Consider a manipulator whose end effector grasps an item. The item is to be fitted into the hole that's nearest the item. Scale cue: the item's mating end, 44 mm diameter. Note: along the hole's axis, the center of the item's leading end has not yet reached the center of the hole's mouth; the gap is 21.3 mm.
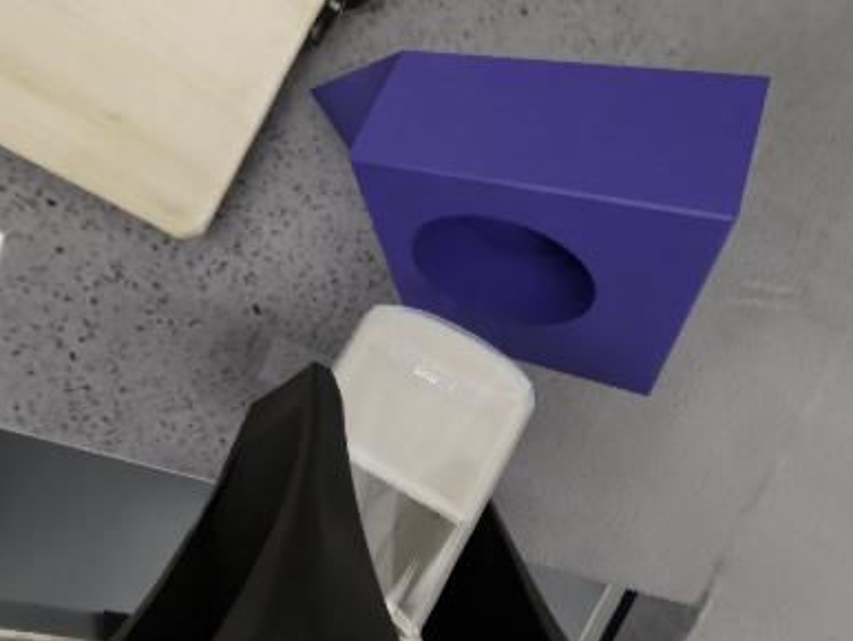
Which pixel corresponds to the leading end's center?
(454, 347)

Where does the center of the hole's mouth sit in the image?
(497, 275)

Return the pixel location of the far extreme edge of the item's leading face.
(448, 367)

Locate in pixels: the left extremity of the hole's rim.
(410, 244)

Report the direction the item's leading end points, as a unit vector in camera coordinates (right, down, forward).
[0.50, -0.84, 0.19]

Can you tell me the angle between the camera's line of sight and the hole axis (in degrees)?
60

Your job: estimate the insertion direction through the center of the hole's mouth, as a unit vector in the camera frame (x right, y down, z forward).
[0.40, -0.86, 0.33]

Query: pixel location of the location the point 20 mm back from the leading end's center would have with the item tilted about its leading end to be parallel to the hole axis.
(423, 425)

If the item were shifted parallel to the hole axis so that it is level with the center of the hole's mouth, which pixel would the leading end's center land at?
(484, 272)

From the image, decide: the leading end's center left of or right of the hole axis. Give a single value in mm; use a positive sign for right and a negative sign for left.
-3

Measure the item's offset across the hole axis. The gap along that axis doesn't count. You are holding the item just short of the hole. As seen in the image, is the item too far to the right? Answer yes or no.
No

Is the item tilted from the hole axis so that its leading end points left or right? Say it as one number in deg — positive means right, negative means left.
7

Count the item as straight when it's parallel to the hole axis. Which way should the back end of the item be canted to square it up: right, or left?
It should be canted right.

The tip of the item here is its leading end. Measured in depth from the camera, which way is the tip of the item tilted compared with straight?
Toward the camera

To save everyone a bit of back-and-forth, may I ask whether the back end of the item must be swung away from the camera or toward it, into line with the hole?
Toward

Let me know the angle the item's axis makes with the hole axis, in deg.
10
